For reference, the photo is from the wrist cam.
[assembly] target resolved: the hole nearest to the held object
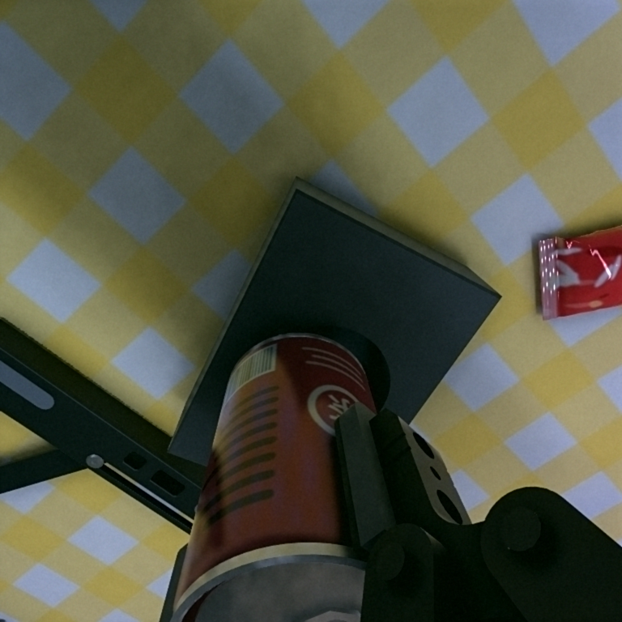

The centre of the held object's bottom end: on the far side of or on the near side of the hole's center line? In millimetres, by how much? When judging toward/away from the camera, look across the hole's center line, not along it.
5.2 mm to the near side
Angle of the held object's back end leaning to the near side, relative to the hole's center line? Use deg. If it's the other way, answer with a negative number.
0
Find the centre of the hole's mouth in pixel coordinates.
[324, 385]
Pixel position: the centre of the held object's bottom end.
[298, 393]
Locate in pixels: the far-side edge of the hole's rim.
[327, 438]
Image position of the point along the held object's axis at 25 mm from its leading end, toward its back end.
[299, 439]
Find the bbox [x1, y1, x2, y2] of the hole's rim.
[258, 325, 390, 438]
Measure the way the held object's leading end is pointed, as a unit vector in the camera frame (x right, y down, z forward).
[-0.04, -0.39, 0.92]
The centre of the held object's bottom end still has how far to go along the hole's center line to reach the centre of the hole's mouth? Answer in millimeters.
12.4 mm
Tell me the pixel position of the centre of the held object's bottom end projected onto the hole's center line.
[327, 404]
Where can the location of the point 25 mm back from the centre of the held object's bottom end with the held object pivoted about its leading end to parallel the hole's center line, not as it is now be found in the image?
[298, 439]
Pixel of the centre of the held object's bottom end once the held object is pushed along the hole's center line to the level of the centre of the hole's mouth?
[298, 375]
